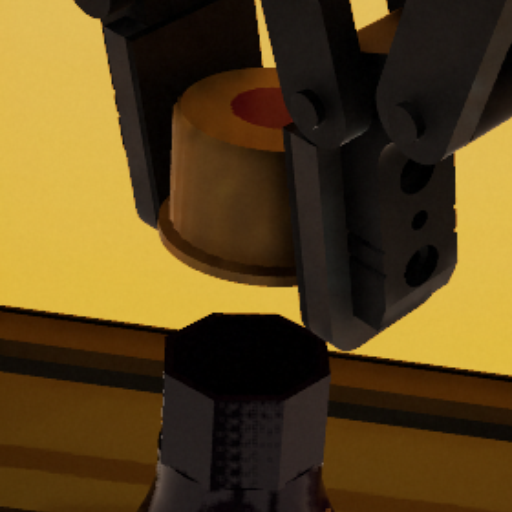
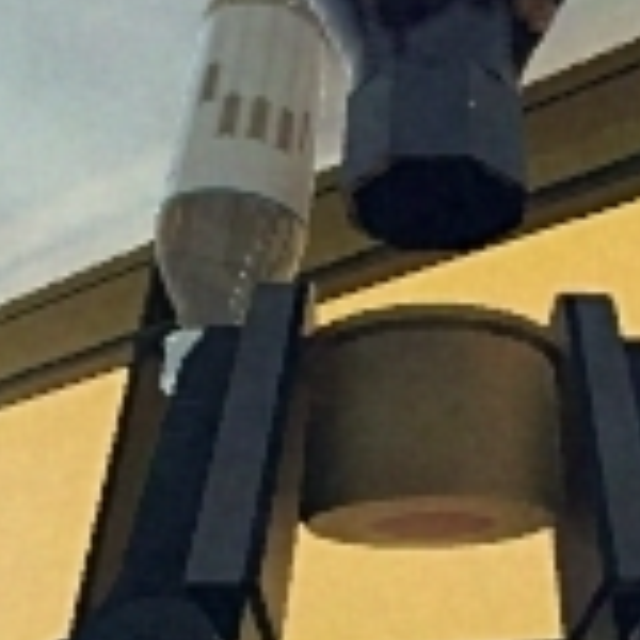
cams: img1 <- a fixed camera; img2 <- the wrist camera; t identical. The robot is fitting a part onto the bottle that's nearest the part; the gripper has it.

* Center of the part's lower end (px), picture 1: (272, 229)
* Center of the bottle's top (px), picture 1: (247, 354)
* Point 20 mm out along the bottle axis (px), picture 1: (255, 239)
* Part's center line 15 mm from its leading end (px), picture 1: (278, 138)
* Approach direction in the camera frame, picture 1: [-0.14, 0.89, 0.43]
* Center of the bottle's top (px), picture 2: (435, 209)
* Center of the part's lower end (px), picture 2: (434, 360)
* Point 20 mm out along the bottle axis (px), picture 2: (434, 346)
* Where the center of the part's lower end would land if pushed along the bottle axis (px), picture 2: (436, 223)
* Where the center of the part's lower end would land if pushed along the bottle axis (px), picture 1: (264, 345)
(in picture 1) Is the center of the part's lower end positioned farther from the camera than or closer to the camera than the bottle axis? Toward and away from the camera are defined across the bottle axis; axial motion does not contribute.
Farther
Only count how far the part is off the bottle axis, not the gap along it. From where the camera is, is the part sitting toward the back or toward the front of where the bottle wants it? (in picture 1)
back
